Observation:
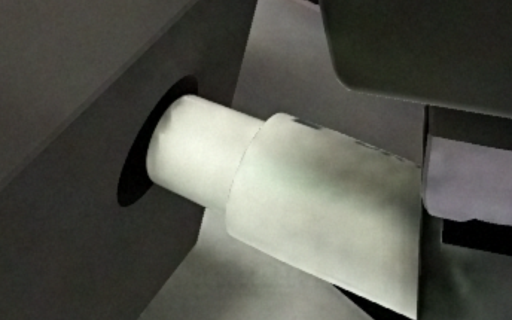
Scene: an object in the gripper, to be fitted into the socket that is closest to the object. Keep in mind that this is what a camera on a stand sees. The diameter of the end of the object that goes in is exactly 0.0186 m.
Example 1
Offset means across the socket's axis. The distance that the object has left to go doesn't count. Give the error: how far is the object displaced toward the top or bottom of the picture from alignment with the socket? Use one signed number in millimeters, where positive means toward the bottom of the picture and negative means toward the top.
-1.2 mm
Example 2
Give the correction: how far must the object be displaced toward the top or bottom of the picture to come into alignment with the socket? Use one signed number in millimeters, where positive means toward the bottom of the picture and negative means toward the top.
+1.2 mm
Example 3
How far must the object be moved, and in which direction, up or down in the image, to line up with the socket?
1.2 mm down
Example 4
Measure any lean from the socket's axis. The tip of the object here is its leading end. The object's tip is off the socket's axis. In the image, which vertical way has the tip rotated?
Down
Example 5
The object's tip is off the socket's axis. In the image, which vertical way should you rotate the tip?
Up
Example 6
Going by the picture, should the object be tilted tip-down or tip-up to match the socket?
tip-up
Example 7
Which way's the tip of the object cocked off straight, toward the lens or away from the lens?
Away
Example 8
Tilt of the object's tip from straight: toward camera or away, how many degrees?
Away, 7°
